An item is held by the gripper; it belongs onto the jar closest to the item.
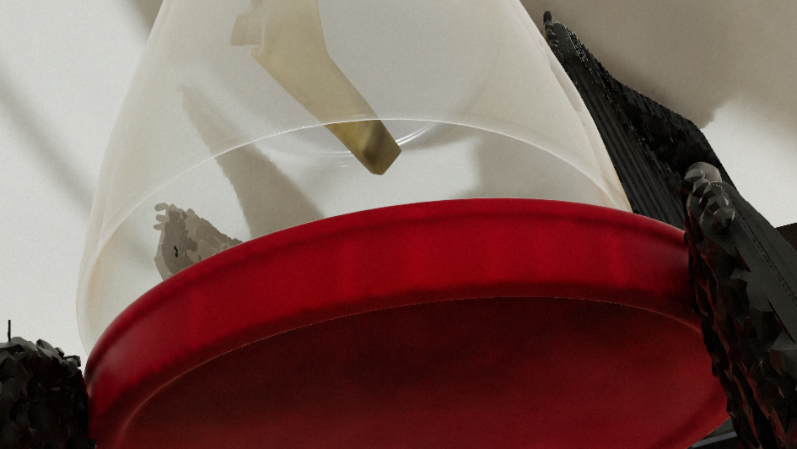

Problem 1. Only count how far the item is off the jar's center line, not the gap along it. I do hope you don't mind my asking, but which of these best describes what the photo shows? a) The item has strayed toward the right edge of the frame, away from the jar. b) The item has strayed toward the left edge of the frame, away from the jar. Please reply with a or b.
a
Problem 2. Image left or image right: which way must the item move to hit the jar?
Image left
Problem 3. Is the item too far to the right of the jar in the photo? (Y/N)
Y
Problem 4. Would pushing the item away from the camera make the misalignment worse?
Yes
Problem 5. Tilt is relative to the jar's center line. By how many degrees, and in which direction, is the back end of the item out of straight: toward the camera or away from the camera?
9°, away from the camera
